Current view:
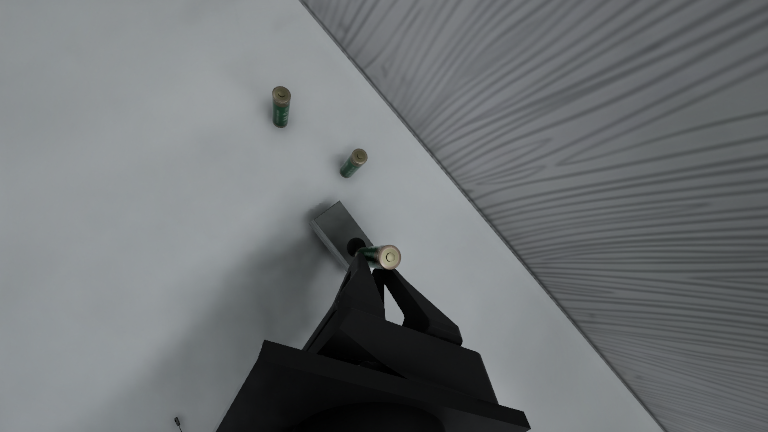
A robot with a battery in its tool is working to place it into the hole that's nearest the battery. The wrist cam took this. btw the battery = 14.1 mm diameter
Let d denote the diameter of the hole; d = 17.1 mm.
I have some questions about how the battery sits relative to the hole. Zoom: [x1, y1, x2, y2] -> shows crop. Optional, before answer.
[300, 200, 400, 300]
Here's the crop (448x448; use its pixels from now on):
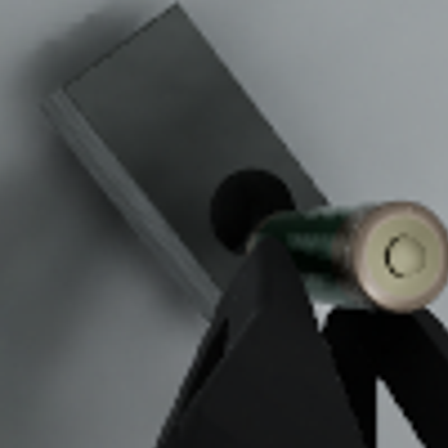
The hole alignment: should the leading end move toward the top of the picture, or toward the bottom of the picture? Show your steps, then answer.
Leading end at (286, 255), hole at (253, 212)
Gap along the axis ≈ 39.6 mm
Pushed straight in, it lands at (223, 254)
Its miss has a component of 40.4 px toward the bottom of the picture
Scale that way ≈ 5.25 px/mm
Offset = 40.4 / 5.25 = 7.7 mm
Answer: up
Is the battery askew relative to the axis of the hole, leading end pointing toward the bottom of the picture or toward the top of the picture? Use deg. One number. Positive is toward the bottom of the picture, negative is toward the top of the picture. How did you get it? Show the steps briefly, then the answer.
Leading end at (286, 255)
50 mm back along its center line: (407, 256)
If it were straight, that would be at (406, 258)
The difference has a component of 1.7 px toward the top of the picture
At about 8.08 px/mm, that's 1.7 / 8.08 = 0.2 mm
Its back end leans asin(0.2 / 50) = 0° that way
Answer: 0
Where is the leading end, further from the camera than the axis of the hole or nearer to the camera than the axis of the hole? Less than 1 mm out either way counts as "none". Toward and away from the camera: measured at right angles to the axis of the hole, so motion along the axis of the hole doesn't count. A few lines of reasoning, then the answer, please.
Leading end at (286, 255), hole at (253, 212)
Gap along the axis ≈ 39.6 mm
Pushed straight in, it lands at (223, 254)
Its miss has a component of 30.1 px nearer to the camera
Scale that way ≈ 5.06 px/mm
Offset = 30.1 / 5.06 = 5.9 mm
Answer: nearer
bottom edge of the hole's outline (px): (254, 257)
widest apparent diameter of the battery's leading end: 88 px
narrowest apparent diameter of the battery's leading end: 83 px
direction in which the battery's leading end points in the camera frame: [-0.37, 0.13, 0.92]
